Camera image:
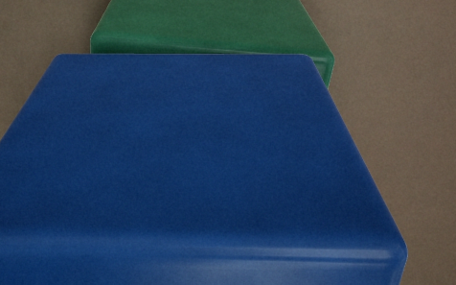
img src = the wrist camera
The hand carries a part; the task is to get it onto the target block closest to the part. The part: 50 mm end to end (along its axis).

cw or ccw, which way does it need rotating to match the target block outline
cw
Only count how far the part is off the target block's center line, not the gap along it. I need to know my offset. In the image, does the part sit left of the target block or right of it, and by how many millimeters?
Left of it, 4 mm
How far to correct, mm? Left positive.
-4 mm
